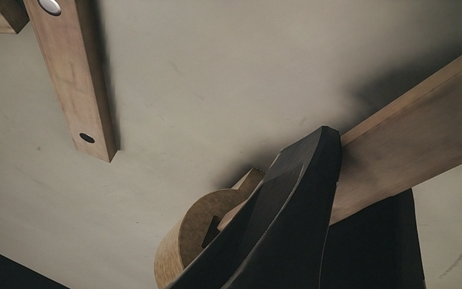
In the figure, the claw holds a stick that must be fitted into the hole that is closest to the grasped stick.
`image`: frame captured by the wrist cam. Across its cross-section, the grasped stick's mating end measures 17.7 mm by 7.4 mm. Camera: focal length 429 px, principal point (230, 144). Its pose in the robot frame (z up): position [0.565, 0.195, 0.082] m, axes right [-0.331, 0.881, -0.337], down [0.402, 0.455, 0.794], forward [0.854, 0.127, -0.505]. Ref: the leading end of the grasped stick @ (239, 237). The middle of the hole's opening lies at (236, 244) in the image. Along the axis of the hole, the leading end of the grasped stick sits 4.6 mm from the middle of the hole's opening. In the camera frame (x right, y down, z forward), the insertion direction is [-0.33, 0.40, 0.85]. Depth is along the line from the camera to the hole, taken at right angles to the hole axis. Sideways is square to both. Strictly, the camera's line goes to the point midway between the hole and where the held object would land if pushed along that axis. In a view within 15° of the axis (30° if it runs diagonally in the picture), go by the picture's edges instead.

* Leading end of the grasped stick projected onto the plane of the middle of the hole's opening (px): (235, 239)
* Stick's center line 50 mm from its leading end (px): (337, 181)
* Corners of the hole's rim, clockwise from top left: (214, 214), (270, 242), (259, 275), (200, 247)
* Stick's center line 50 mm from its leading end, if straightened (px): (309, 193)
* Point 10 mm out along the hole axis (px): (246, 238)
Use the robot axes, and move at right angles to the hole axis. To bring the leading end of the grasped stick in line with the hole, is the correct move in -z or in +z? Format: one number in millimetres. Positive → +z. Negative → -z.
1
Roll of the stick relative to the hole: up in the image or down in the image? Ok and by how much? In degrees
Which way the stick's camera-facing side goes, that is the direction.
Up, 13.3 deg
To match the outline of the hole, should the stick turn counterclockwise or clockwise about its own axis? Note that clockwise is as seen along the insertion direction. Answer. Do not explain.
Counterclockwise
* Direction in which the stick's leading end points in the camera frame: [-0.50, 0.45, 0.74]
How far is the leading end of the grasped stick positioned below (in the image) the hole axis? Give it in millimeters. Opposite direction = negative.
-2
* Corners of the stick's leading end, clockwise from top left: (225, 213), (262, 245), (253, 261), (216, 228)
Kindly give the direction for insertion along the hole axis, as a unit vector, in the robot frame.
[1.00, 0.00, 0.00]
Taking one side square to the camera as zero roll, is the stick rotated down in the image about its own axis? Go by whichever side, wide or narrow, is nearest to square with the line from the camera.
Yes
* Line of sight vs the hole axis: 23.3 deg
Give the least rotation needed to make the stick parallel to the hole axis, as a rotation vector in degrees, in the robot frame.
[0, 9, 8]
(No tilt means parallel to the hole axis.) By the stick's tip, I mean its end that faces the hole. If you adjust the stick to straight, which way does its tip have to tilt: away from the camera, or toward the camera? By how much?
Away from the camera, 12.2 degrees
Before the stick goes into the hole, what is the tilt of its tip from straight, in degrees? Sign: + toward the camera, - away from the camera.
+12.2°
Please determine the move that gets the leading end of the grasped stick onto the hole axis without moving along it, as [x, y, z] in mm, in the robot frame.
[0.0, 1.1, 1.4]
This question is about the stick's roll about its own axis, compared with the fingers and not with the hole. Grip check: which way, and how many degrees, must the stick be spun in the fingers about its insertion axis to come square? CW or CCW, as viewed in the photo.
CCW 12.9°
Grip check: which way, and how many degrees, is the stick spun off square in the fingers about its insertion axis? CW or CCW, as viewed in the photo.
CW 12.9°
